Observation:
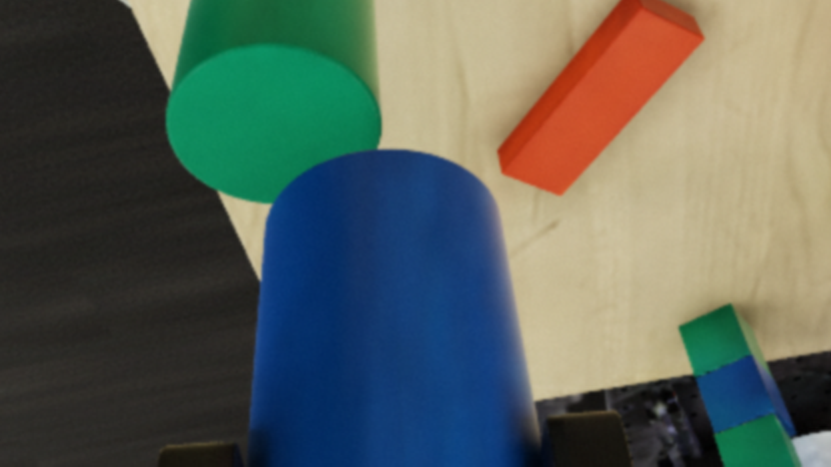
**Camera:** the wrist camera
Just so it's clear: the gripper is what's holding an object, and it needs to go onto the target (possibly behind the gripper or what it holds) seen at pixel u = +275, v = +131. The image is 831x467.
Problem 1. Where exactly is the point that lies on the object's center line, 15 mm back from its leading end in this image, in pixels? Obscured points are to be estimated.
(389, 331)
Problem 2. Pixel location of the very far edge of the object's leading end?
(379, 304)
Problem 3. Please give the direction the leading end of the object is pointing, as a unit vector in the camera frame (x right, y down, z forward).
[-0.08, -0.65, 0.75]
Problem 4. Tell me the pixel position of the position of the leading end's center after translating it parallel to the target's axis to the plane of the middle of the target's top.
(378, 135)
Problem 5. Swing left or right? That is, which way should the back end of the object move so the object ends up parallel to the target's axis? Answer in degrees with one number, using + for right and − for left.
0
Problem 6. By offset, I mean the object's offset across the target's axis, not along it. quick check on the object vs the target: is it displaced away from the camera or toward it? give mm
away from the camera, 0.7 mm
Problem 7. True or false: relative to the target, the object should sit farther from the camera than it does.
False
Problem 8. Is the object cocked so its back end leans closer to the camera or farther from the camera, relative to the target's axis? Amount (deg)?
1° farther
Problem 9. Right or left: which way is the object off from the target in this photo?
It's off to the right.
